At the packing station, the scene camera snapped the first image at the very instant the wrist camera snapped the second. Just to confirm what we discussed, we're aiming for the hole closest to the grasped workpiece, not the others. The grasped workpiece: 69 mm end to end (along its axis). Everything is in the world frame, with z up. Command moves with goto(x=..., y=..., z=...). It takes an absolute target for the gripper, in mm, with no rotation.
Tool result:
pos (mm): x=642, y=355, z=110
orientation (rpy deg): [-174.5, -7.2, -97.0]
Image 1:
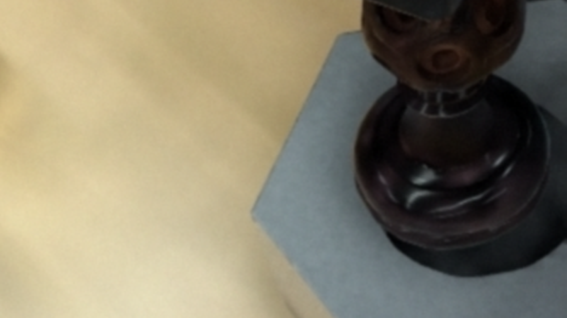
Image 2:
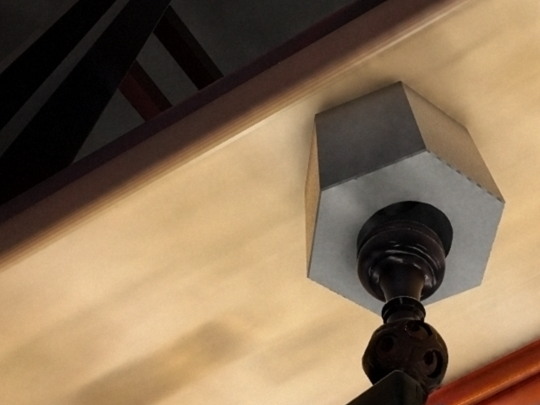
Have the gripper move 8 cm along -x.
goto(x=562, y=355, z=110)
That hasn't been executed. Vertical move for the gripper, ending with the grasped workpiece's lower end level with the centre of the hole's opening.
goto(x=642, y=355, z=108)
